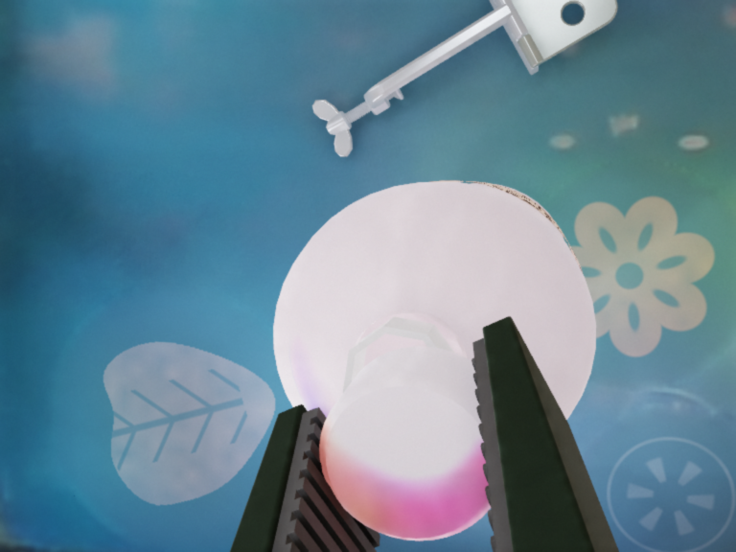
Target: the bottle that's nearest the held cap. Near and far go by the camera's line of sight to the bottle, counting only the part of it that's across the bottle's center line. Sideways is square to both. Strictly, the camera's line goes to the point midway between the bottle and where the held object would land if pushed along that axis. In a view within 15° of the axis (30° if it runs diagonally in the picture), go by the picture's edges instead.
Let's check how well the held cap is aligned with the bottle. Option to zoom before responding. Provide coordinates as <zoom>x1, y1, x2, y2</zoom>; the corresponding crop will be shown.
<zoom>240, 182, 610, 552</zoom>
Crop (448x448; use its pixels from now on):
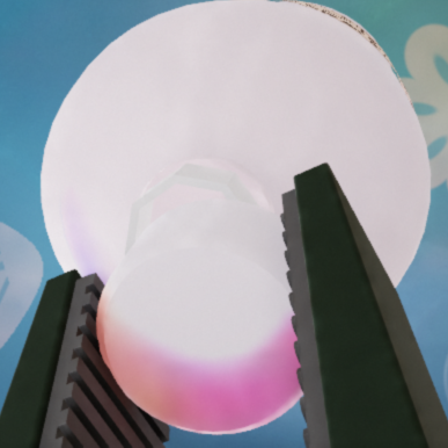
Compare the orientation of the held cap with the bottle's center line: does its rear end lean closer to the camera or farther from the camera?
farther
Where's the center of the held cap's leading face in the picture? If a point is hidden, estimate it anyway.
[222, 292]
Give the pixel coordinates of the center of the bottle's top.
[190, 241]
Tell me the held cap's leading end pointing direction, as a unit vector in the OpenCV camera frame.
[0.21, -0.18, 0.96]
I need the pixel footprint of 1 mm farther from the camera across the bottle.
5.9
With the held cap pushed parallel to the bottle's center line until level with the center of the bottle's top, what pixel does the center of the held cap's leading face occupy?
[242, 248]
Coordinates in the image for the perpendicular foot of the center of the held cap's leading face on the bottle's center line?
[161, 284]
